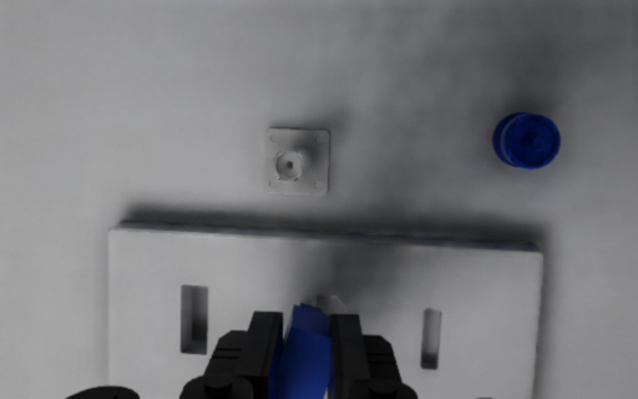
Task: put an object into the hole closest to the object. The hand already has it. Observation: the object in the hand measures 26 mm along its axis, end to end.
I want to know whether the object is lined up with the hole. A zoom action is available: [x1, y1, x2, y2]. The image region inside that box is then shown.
[230, 259, 370, 399]
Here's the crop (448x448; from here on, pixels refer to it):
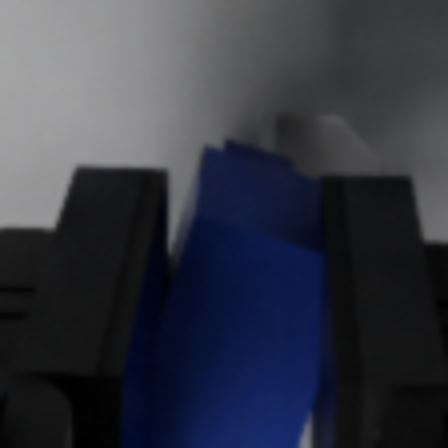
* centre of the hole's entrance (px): (317, 223)
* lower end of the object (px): (242, 243)
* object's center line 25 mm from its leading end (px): (233, 367)
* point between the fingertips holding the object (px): (237, 334)
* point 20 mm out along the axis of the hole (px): (293, 311)
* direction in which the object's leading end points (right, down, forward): [0.01, -0.14, 0.99]
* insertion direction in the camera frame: [0.11, -0.13, 0.99]
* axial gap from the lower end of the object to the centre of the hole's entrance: 2 mm
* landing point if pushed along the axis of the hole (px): (245, 234)
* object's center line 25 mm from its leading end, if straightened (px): (198, 361)
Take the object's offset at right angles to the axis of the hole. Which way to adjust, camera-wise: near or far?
Near.
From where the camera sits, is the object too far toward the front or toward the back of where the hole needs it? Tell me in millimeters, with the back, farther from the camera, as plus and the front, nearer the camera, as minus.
+3 mm
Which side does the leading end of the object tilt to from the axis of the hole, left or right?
left
